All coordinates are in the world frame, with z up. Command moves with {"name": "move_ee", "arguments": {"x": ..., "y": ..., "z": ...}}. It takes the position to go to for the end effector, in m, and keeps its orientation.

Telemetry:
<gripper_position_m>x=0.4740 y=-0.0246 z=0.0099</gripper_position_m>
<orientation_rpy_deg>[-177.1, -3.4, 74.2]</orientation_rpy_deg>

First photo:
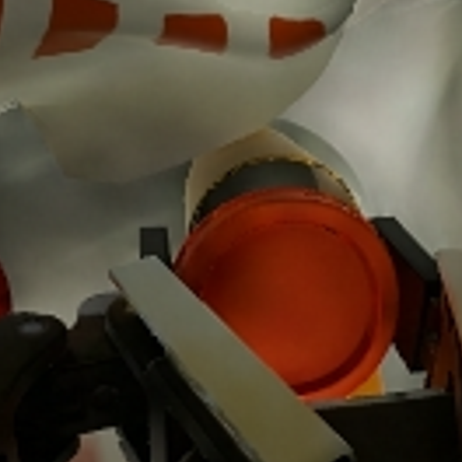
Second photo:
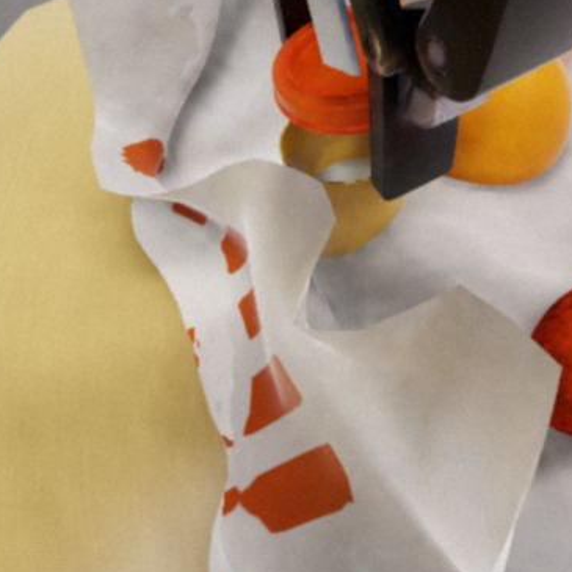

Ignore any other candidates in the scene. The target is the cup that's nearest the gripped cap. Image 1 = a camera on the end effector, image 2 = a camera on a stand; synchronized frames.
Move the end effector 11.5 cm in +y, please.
{"name": "move_ee", "arguments": {"x": 0.4740, "y": 0.0904, "z": 0.0099}}

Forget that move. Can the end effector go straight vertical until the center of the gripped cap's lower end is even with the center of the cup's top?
{"name": "move_ee", "arguments": {"x": 0.4740, "y": -0.0246, "z": -0.0124}}
